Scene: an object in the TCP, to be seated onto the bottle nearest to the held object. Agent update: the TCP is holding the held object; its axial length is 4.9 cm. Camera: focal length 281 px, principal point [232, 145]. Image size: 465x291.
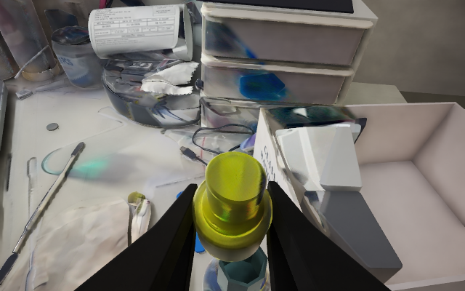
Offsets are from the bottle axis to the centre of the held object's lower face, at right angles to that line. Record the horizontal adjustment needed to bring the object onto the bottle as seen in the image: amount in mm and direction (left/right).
8.6 mm right
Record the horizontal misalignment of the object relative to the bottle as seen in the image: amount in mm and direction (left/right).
8.6 mm left
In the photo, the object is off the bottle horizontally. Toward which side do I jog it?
The right side
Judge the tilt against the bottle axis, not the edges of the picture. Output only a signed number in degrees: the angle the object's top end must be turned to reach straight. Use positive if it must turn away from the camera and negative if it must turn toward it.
15
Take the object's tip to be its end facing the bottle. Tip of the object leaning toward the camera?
No
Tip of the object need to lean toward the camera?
Yes
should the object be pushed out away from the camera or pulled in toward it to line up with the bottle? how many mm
pulled in toward the camera, 2.0 mm
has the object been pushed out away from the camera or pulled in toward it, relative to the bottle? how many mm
pushed out away from the camera, 2.0 mm
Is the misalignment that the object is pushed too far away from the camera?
Yes
